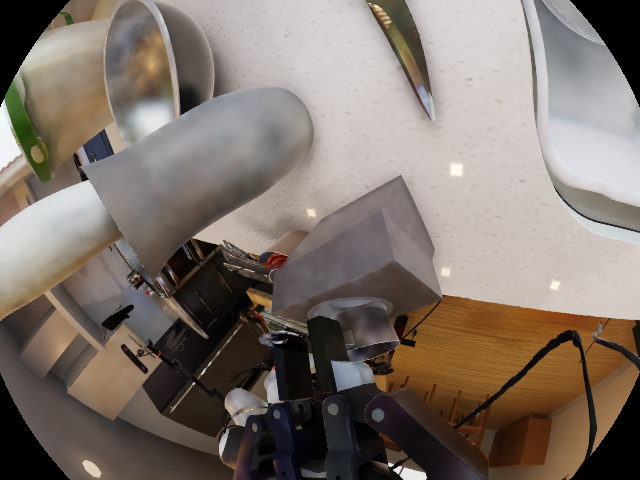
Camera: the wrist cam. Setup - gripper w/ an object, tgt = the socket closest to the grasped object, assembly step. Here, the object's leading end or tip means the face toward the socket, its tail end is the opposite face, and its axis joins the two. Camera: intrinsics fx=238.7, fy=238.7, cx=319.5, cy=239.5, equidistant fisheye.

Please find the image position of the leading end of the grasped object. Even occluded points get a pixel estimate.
(353, 321)

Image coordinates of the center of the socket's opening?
(350, 314)

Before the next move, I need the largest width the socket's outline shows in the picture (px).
73 px

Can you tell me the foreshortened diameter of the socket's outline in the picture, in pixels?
24 px

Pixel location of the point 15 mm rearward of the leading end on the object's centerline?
(358, 339)

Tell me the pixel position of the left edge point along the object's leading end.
(320, 328)

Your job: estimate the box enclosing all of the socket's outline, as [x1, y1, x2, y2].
[313, 299, 386, 325]

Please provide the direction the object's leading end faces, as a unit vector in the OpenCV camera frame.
[-0.17, -0.75, 0.64]

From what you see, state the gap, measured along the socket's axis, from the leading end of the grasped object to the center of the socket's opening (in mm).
5 mm

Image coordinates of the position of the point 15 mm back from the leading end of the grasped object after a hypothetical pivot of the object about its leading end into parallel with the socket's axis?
(355, 339)

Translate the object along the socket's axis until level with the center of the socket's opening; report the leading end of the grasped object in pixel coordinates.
(353, 314)

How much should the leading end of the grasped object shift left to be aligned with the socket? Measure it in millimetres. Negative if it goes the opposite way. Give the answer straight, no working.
2

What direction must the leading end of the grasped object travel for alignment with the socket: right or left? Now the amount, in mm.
Left, 2 mm

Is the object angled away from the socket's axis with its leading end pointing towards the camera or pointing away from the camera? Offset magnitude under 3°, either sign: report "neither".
neither

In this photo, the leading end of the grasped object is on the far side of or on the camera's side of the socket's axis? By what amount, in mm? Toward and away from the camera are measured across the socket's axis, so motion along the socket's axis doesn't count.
Can't tell exactly from this view: somewhere between 2 mm to the camera's side and 9 mm to the far side. A closer look or another angle would help.

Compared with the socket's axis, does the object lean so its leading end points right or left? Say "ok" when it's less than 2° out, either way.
Left
